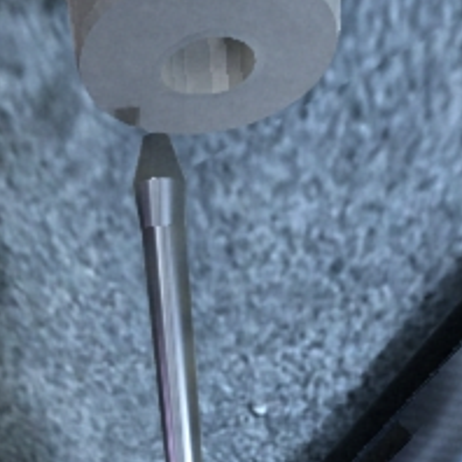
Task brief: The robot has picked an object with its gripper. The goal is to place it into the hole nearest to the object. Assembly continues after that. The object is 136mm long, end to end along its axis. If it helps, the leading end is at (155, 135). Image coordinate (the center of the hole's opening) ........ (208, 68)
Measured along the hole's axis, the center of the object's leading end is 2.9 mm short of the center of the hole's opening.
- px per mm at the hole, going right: 13.7
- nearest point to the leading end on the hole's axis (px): (212, 117)
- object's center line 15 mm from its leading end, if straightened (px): (178, 345)
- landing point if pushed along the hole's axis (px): (149, 88)
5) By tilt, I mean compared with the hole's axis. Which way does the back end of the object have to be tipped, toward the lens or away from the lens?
Toward the lens
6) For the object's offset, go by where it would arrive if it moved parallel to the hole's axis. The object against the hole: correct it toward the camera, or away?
toward the camera
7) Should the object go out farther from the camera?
No
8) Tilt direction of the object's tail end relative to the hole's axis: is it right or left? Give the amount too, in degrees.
1° left
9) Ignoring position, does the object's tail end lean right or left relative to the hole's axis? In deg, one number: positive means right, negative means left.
-1
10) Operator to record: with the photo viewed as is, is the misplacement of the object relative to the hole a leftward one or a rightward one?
Leftward
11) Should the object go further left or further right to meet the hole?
right
